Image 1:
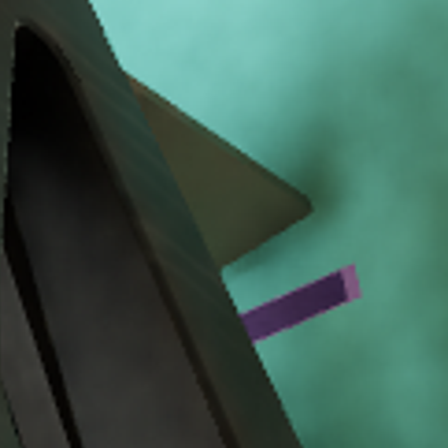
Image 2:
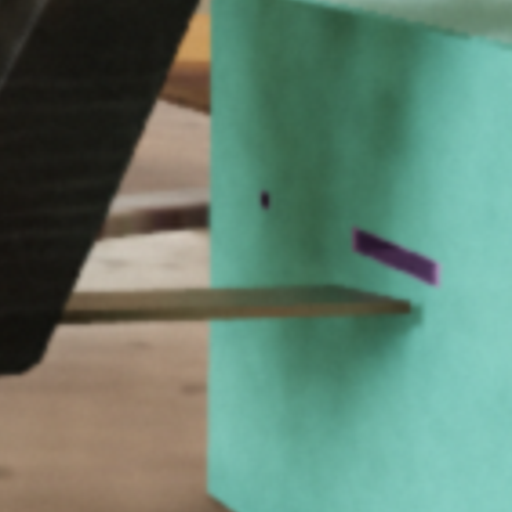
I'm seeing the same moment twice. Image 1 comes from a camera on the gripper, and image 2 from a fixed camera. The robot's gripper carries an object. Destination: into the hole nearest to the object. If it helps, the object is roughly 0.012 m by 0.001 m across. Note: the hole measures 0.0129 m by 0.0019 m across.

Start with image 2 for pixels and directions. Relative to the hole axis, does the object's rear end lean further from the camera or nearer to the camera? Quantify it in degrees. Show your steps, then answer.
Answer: If it were straight, the object would be seen about 61° from end-on
It's seen about 60° from end-on
Its rear end leans 61 - 60 = 1° nearer to the camera, so its leading end points further from the camera
Final answer: Nearer, 1°

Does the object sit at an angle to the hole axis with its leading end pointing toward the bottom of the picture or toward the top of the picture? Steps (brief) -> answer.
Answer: Leading end at (373, 298)
20 mm back along its center line: (139, 306)
If it were straight, that would be at (138, 316)
The difference has a component of 9.9 px toward the top of the picture
At about 13.29 px/mm, that's 9.9 / 13.29 = 0.7 mm
Its rear end leans asin(0.7 / 20) = 2° that way, so its leading end points toward the bottom of the picture
Final answer: Down

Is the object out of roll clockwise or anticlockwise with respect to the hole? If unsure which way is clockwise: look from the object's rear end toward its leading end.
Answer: Anticlockwise

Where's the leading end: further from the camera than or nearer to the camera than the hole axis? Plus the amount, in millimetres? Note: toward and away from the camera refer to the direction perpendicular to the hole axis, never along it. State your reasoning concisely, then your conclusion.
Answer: Image 2: leading end at (373, 298), hole at (394, 256)
Image 1: leading end at (225, 258), hole at (245, 329)
Let g be the gap along the axis, d the offset away from image 2's camera, and s the offset downward in image 2
s ≈ 3.4 mm
In image 2 it looks 2.0 mm out along the axis: 0.87 g + 0.49 d - 0.01 s = 2.0
In image 1 it looks -2.6 mm across the axis (down is positive): -0.92 d - 0.38 s = -2.6
Solving: g = 1.5 mm, d = 1.4 mm
Final answer: Further, 1.4 mm
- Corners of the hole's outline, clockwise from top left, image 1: (146, 357), (341, 270), (348, 300), (152, 386)
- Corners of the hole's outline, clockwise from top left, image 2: (357, 229), (435, 262), (434, 285), (356, 250)
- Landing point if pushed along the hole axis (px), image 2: (390, 297)
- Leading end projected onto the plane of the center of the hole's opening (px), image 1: (240, 269)

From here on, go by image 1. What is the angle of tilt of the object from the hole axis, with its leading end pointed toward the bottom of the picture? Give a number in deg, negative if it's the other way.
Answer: -2

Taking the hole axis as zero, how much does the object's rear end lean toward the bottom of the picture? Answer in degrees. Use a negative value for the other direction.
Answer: 2
